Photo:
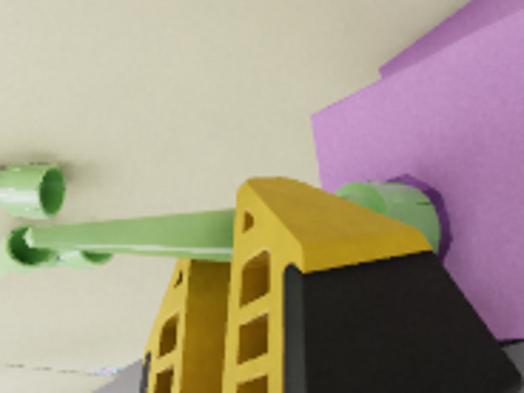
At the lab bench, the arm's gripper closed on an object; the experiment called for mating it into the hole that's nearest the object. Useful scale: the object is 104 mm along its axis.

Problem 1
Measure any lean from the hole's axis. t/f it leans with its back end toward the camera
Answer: false
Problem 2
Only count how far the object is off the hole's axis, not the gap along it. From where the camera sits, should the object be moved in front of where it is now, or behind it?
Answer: behind
